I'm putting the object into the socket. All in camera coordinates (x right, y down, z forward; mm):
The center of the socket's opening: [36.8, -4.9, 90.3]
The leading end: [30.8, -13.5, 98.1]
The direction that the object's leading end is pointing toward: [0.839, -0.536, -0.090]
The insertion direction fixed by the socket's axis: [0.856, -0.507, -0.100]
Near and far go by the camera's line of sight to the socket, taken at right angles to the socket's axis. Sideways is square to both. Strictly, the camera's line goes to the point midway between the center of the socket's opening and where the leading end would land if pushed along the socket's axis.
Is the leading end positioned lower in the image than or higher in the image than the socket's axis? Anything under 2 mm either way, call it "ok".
Higher
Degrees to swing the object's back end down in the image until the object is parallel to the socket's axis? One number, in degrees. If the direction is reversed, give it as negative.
-2
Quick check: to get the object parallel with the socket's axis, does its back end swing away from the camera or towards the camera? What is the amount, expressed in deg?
0°
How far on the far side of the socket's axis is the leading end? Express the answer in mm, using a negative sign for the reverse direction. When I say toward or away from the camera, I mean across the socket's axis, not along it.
+6.6
